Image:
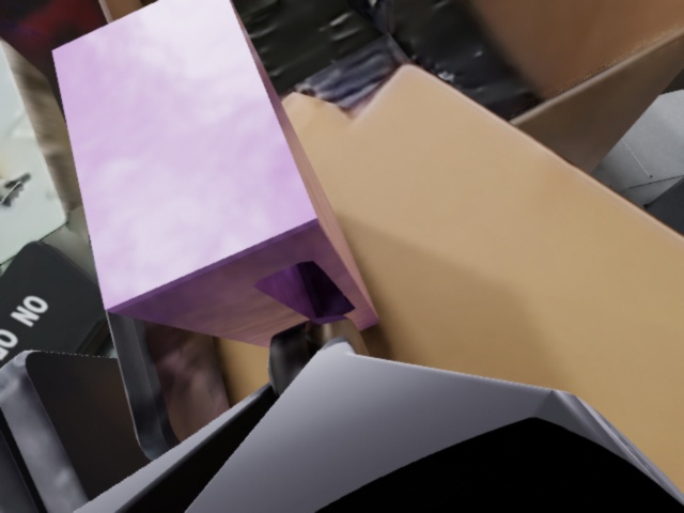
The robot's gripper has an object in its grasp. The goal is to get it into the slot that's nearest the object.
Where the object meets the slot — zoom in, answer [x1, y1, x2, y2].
[140, 180, 370, 410]
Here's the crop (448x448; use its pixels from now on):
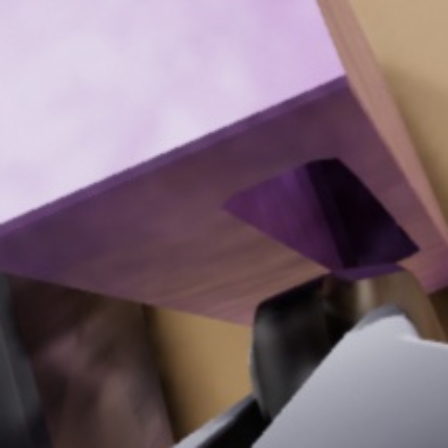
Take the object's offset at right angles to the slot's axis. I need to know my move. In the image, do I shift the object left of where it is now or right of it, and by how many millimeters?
Right of it, 2.6 mm
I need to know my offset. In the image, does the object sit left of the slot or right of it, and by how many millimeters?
Left of it, 2.6 mm
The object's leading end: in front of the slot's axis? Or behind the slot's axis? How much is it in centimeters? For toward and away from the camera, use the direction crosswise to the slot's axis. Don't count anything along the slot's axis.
0.16 cm behind
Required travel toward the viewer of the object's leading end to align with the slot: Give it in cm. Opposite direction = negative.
0.16
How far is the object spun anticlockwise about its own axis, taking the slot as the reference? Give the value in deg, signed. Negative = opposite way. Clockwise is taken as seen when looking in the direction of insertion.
3.7
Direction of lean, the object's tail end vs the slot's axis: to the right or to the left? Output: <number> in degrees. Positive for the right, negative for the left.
1.9
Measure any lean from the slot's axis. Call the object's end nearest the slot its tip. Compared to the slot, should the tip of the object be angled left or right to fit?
Right.
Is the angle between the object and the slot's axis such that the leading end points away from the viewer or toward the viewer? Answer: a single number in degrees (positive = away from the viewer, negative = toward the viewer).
-9.1
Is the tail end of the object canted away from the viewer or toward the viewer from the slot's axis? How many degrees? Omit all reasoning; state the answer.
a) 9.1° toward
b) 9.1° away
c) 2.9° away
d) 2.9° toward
b
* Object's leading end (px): x=339, y=276
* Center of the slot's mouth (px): x=344, y=233
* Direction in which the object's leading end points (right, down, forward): [-0.39, -0.91, 0.16]
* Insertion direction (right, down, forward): [-0.36, -0.88, 0.32]
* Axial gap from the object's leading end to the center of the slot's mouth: 0.48 cm
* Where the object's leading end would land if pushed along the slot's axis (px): x=327, y=243
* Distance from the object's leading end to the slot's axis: 0.31 cm
